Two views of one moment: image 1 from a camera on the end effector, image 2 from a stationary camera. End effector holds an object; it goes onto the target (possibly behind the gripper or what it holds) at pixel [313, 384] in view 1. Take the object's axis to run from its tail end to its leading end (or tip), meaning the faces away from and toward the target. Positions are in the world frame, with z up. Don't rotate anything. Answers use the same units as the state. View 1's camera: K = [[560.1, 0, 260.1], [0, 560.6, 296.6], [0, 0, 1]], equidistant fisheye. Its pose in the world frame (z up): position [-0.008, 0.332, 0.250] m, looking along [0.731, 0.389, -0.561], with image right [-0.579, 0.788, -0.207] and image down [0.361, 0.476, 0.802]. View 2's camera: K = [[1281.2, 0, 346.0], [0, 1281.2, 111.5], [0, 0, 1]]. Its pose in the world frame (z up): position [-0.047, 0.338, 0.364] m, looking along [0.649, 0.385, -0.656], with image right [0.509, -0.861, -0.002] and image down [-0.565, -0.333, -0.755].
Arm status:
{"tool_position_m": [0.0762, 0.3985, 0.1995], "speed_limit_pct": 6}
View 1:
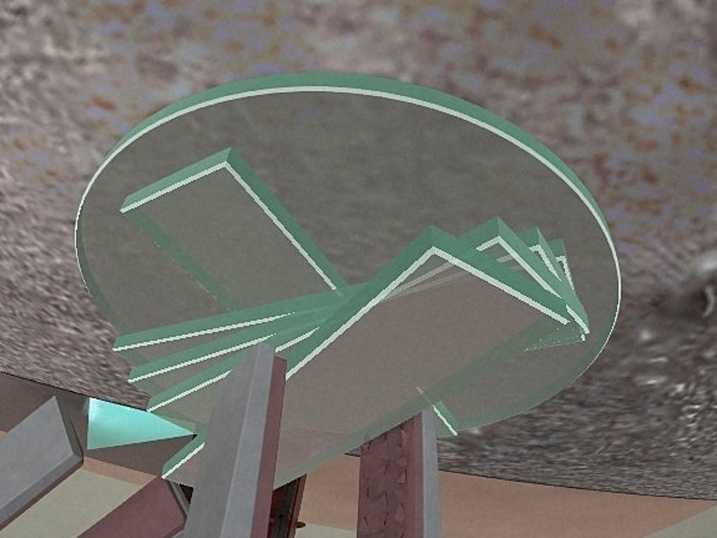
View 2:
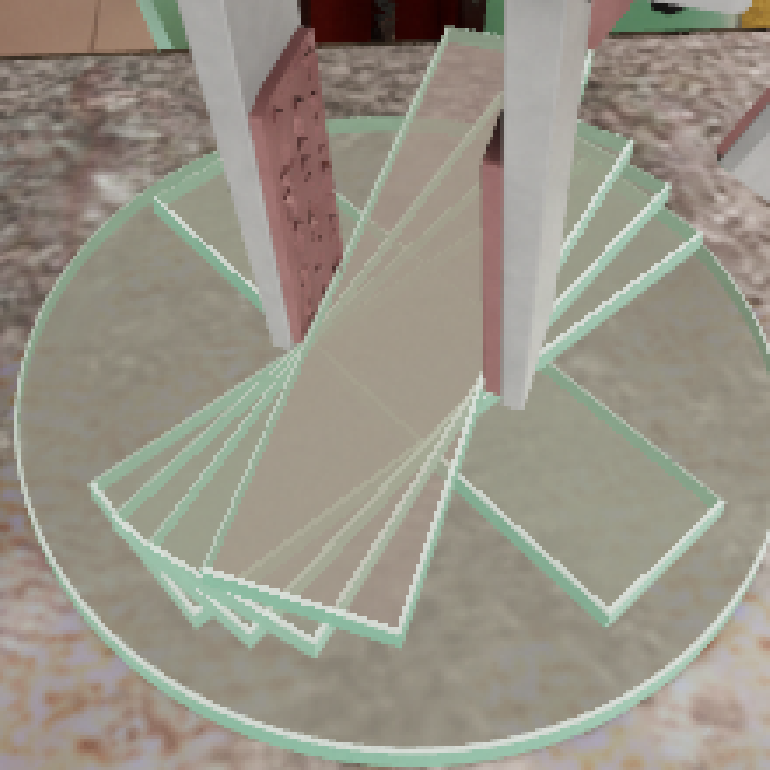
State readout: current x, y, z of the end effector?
[0.0762, 0.3985, 0.1995]
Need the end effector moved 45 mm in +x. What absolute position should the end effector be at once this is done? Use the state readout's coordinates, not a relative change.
[0.1212, 0.3985, 0.1995]
